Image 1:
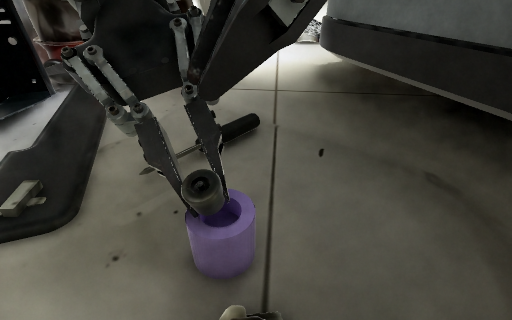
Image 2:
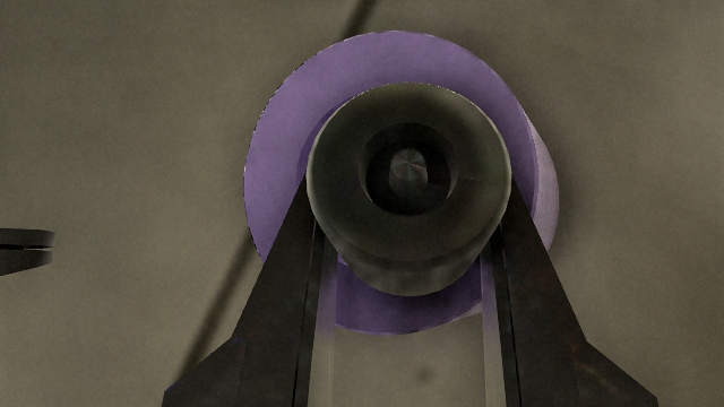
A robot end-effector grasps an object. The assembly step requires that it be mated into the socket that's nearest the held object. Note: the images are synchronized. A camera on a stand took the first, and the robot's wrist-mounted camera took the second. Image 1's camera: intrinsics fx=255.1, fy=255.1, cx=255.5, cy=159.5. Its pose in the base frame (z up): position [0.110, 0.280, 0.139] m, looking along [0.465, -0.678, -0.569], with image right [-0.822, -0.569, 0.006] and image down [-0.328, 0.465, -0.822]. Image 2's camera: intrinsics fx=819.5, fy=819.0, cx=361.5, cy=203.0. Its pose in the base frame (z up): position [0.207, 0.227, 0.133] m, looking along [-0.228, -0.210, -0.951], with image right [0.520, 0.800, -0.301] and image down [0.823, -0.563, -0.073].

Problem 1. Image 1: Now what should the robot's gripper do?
Swing the object's tail end 11 degrees right and 18 degrees farther from the camera, pivoting on its leading end. Move the object 5.3 mm right and 5.2 mm closer to the camera. Then slide it straight in.
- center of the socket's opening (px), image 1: (220, 211)
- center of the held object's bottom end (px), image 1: (209, 201)
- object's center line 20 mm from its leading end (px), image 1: (199, 183)
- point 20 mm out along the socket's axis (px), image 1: (217, 183)
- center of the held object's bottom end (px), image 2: (408, 226)
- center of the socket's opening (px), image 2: (381, 180)
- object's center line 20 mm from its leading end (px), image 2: (408, 163)
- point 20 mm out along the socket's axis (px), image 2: (327, 161)
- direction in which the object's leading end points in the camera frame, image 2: [0.06, 0.33, 0.94]
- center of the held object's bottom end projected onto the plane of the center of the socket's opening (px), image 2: (415, 227)
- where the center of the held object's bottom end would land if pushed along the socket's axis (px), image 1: (210, 205)
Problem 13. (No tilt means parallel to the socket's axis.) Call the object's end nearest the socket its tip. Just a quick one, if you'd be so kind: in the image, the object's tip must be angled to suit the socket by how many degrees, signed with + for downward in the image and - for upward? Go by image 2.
-18°
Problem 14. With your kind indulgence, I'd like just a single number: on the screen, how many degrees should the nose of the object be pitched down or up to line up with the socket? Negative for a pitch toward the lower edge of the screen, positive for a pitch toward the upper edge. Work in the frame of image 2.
+18°
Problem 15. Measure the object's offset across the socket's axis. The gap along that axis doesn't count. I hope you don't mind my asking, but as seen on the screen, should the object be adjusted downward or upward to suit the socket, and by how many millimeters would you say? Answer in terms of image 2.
Upward, 4.5 mm
